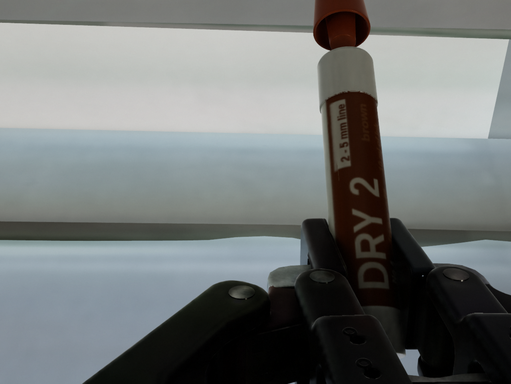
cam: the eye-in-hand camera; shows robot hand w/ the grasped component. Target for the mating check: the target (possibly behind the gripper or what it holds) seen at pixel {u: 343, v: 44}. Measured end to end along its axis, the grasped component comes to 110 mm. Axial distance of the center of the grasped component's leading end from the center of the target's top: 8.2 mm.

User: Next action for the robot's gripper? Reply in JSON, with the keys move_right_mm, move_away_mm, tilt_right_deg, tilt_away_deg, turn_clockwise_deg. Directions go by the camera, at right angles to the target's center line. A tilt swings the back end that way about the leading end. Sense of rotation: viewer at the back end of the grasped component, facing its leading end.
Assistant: {"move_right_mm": 0.1, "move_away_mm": 0.1, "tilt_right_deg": 0, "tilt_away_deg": -4, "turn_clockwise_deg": 0}
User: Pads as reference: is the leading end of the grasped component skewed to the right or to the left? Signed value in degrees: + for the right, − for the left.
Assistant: 1
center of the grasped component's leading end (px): (344, 63)
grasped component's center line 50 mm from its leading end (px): (358, 207)
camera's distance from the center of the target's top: 19.3 cm
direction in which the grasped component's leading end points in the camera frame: [-0.01, -0.91, 0.42]
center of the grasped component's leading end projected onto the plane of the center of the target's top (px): (342, 44)
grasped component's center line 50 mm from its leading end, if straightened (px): (358, 202)
